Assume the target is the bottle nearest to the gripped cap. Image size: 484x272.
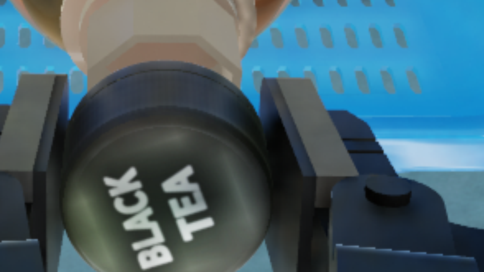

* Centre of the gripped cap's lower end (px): [164, 151]
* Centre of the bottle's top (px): [162, 95]
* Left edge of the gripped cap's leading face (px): [64, 156]
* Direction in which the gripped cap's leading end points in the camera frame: [0.02, -0.38, 0.93]
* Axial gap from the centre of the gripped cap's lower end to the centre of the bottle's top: 6.3 mm
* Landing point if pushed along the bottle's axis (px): [162, 122]
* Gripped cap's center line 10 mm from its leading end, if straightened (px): [167, 200]

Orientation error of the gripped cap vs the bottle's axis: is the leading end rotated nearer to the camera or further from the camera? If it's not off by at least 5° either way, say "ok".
Further

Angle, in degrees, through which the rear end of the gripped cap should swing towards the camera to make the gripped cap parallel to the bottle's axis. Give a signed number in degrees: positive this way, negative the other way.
-15

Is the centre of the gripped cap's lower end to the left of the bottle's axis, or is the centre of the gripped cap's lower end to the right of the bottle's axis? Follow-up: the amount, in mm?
0.3 mm left

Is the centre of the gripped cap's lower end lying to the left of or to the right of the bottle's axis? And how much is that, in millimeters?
0.3 mm left

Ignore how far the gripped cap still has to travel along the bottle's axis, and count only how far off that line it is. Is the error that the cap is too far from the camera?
Yes

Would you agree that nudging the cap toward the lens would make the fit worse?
No
